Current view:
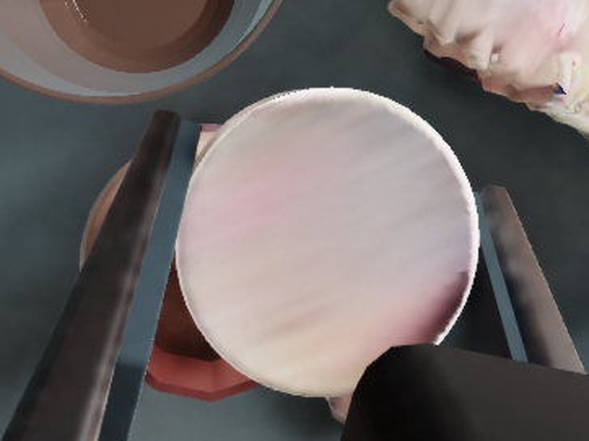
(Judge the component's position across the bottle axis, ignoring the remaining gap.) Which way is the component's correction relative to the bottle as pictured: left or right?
Left
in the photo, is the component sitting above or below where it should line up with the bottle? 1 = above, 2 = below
1
